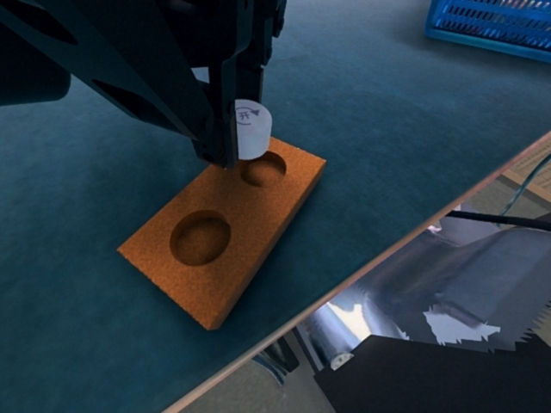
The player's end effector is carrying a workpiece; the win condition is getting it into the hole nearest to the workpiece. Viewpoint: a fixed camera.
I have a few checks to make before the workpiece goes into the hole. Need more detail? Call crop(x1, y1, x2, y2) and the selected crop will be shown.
crop(190, 80, 320, 210)
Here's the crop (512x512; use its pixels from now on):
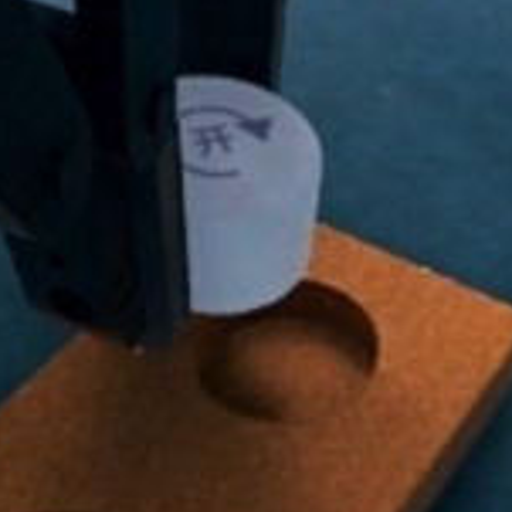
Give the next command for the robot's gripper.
Swing the workpiece's tail end 7 deg left and 4 deg to the far side, pivoting on its bottom. Move the workpiece 9.7 mm right and 2.4 mm to the near side. Then guide it straight in.
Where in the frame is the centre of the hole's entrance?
(284, 345)
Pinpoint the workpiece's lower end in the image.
(214, 240)
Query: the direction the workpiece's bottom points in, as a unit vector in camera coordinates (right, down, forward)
[-0.14, 0.46, 0.88]
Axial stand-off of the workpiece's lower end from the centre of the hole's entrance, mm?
24.0 mm
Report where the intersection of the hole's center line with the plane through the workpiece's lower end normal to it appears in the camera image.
(275, 244)
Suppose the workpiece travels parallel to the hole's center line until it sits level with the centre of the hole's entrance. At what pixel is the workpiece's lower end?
(232, 341)
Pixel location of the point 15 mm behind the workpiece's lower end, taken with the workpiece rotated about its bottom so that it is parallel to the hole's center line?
(200, 157)
